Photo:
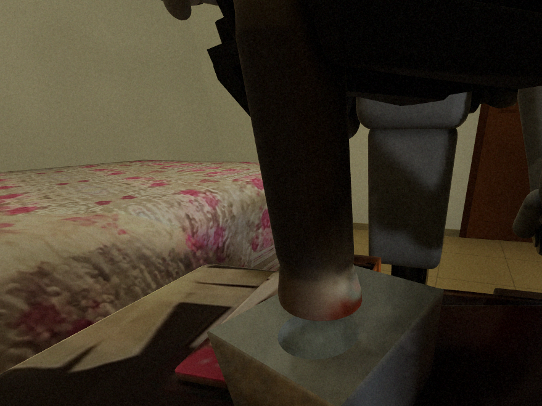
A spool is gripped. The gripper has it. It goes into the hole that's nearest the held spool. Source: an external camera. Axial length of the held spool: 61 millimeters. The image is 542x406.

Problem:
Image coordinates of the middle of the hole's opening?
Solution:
(319, 331)
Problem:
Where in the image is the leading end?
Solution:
(322, 299)
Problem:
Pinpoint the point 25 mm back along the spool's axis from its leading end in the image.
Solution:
(312, 196)
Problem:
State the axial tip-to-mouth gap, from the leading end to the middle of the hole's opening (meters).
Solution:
0.014
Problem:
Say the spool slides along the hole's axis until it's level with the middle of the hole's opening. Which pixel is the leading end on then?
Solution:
(326, 342)
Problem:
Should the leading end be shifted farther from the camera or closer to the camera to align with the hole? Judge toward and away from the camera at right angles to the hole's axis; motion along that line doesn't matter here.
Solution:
Farther
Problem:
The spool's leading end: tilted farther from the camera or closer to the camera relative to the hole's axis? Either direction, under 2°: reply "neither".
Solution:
neither
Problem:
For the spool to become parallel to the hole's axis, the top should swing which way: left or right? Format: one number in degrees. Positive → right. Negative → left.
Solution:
-0.5
